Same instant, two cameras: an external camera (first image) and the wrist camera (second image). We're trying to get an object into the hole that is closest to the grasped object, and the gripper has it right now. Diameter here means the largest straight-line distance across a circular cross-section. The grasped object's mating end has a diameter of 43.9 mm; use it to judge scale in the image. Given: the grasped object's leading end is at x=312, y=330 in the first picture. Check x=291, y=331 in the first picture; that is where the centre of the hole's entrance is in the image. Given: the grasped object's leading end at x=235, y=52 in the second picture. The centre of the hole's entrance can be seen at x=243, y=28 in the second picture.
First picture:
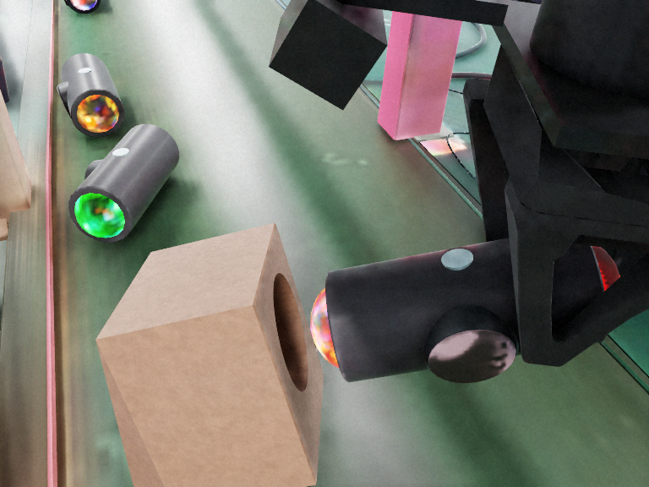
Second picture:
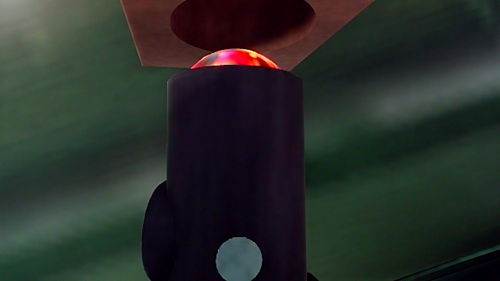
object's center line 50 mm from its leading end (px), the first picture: x=438, y=309
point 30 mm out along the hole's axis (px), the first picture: x=364, y=316
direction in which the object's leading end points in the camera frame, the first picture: [-0.97, 0.19, 0.15]
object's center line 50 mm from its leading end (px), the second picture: x=236, y=204
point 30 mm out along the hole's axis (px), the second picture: x=246, y=116
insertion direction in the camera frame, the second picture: [-0.03, -1.00, 0.08]
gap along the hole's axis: 8.8 mm
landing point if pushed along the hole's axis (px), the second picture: x=235, y=27
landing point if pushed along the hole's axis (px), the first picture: x=291, y=335
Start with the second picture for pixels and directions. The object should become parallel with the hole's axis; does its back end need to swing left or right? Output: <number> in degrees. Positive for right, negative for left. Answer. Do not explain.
+1
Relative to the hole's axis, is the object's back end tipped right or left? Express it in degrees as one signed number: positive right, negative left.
-1
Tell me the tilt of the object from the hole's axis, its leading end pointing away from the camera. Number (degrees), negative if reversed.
-1
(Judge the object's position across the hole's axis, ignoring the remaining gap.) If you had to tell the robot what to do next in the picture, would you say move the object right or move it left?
I'd say move it right.
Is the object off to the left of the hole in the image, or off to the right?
It's off to the left.
